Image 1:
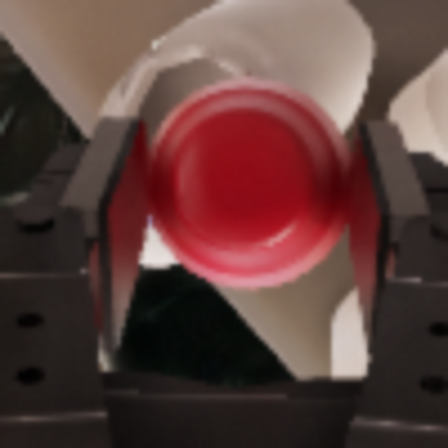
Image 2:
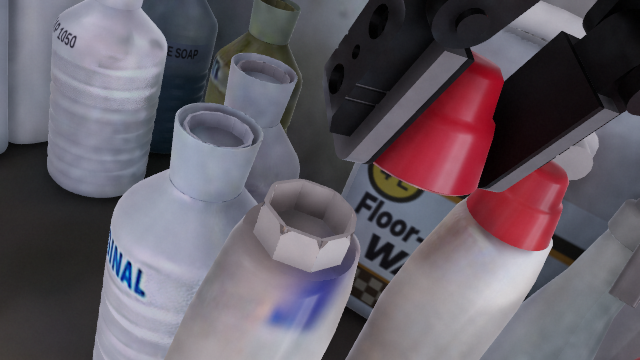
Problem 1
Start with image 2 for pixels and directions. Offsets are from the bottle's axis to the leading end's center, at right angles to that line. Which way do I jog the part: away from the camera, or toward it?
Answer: away

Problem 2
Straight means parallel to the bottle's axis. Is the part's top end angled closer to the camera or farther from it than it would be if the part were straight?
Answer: It's angled farther from the camera.

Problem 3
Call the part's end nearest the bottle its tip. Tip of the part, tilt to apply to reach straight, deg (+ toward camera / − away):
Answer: -5°

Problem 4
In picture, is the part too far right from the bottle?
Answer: Yes
